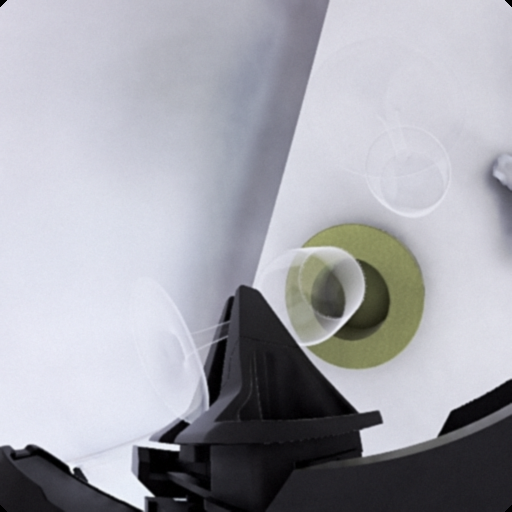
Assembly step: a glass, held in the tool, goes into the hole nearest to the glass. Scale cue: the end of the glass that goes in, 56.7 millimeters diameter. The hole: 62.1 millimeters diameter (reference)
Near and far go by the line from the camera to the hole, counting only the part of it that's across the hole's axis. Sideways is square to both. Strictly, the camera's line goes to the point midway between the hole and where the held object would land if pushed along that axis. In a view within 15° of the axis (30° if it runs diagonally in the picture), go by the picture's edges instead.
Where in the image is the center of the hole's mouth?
(348, 300)
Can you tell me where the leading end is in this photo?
(331, 283)
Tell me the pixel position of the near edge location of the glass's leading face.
(361, 266)
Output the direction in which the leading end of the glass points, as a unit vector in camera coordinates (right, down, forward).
[0.68, -0.12, 0.72]
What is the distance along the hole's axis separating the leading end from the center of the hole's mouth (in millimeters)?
5.3
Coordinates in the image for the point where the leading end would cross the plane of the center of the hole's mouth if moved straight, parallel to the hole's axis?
(334, 282)
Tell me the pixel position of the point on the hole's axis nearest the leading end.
(346, 302)
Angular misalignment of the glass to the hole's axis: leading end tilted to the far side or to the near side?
near side
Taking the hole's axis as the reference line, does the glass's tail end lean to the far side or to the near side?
far side
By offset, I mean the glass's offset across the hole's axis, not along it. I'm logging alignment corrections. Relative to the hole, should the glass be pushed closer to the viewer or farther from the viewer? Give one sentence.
It should be pushed closer to the viewer.
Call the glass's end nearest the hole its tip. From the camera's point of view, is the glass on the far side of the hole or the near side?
The far side
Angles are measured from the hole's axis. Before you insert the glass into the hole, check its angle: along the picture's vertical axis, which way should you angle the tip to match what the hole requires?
Down
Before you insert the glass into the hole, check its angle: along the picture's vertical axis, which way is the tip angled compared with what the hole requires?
Up
